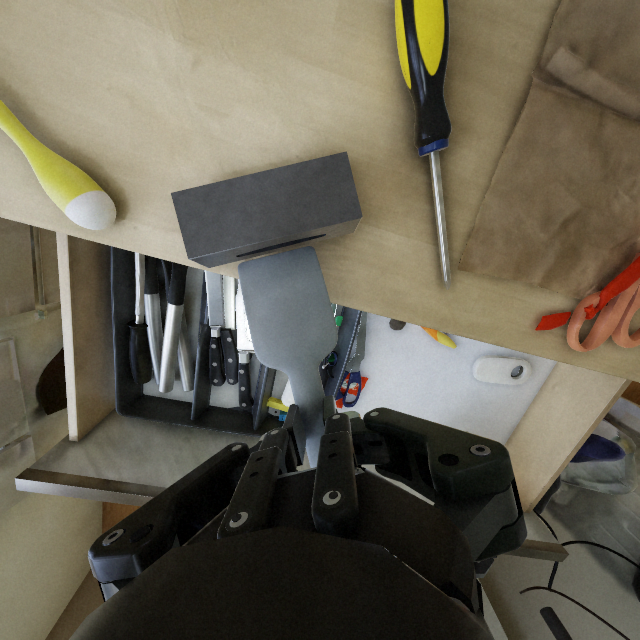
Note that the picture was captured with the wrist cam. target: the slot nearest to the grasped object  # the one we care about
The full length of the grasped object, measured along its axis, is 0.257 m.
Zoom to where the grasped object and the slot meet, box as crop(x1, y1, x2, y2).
crop(150, 160, 480, 490)
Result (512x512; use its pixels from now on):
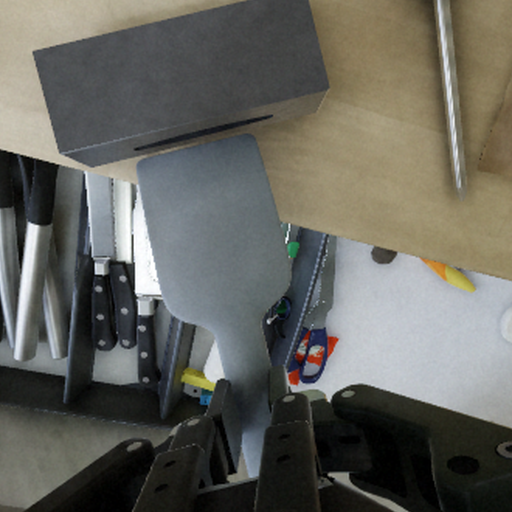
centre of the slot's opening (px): [203, 132]
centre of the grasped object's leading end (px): [193, 145]
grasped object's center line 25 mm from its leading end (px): [207, 200]
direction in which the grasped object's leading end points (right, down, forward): [-0.25, -0.97, 0.07]
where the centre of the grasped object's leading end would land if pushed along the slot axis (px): [192, 139]

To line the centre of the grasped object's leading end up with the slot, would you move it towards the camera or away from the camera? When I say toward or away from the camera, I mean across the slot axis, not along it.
towards

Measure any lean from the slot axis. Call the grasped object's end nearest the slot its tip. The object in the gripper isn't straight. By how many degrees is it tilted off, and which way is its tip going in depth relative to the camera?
5.8°, tip away from the camera

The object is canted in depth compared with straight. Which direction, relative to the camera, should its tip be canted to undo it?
Toward the camera

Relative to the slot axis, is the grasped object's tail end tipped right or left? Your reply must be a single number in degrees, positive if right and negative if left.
-0.2
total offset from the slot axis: 8.8 mm
